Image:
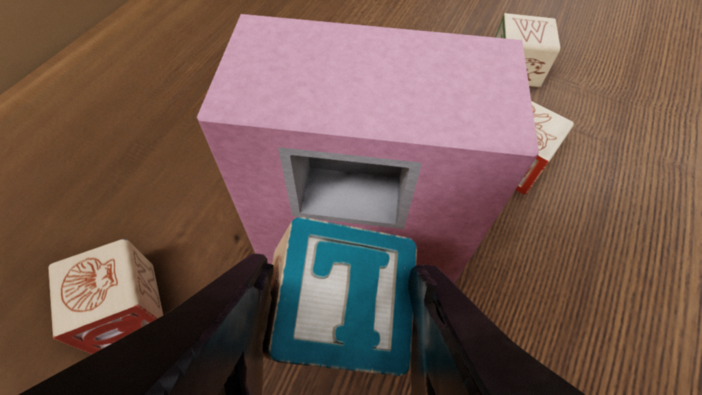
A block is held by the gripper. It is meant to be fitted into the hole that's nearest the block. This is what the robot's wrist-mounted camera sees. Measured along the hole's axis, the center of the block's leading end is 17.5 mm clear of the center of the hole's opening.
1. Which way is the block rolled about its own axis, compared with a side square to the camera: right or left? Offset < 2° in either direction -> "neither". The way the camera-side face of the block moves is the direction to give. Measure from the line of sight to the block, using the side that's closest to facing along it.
right

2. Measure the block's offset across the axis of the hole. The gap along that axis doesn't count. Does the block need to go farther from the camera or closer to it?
Farther from the camera, by 3.9 mm.

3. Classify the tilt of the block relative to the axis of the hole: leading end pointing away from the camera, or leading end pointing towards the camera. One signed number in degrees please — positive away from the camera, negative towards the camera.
-11

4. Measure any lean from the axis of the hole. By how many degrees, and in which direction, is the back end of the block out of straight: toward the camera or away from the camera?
11°, away from the camera

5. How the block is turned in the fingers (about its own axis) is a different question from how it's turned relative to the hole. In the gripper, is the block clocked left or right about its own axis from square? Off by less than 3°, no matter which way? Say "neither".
right

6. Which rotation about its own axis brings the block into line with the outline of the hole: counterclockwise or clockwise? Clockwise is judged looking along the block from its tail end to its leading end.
counterclockwise
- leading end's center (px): [340, 241]
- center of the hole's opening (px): [348, 193]
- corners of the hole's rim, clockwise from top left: [289, 154], [409, 167], [396, 224], [299, 213]
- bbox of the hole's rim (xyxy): [289, 154, 409, 224]
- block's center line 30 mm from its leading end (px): [325, 364]
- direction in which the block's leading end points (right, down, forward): [0.11, -0.93, 0.36]
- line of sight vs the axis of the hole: 58°
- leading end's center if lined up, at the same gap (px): [340, 247]
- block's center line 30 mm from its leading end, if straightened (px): [322, 362]
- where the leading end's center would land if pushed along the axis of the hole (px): [348, 185]
